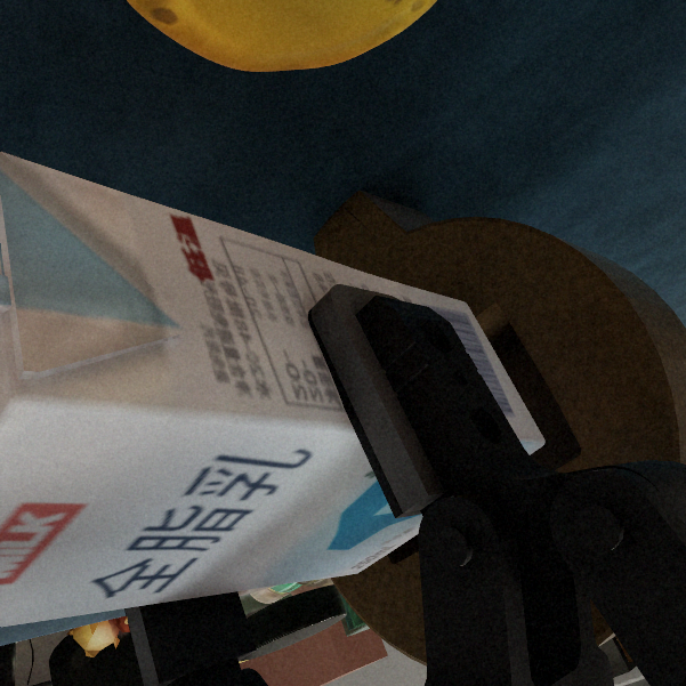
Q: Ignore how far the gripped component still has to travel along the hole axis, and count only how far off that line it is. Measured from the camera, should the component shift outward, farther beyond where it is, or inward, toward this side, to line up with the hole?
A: Outward

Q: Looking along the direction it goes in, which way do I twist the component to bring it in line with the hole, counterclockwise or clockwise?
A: Twist it 3° clockwise.

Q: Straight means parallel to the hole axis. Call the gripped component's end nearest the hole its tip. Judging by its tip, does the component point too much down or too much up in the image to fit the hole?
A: down

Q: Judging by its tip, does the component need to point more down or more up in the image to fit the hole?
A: up

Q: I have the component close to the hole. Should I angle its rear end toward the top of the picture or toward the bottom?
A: Bottom
